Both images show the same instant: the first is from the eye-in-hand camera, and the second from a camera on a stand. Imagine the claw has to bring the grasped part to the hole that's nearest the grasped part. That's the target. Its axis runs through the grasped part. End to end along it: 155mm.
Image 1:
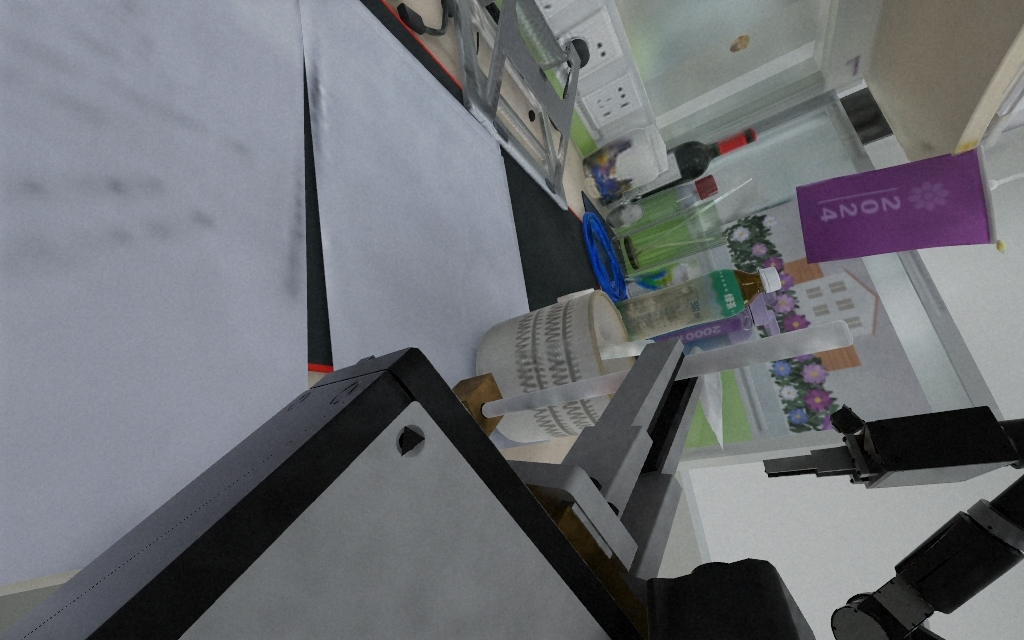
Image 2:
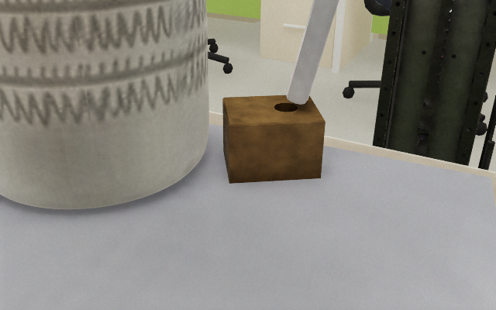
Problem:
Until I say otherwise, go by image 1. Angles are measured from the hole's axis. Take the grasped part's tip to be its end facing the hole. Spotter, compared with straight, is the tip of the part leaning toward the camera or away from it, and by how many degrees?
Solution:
Away from the camera, 13°

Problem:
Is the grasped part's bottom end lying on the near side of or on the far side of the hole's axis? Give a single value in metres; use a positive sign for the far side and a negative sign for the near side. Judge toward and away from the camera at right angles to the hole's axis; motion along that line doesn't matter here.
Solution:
-0.0035

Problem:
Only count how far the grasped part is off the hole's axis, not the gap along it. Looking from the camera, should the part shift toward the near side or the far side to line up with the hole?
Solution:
Far side
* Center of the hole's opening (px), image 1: (485, 410)
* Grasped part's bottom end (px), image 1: (486, 410)
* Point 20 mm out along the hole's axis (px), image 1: (516, 404)
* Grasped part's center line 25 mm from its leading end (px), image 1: (521, 403)
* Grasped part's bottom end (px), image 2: (295, 100)
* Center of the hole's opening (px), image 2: (286, 107)
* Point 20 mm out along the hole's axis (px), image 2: (288, 53)
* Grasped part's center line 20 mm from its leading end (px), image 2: (311, 47)
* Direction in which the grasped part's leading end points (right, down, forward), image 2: [-0.22, 0.83, 0.51]
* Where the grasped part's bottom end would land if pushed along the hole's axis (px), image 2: (295, 108)
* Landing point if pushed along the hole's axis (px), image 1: (481, 411)

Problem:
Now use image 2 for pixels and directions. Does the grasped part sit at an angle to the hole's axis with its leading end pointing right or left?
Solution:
Left

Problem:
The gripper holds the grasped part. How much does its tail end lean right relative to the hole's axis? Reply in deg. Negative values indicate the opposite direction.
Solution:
13
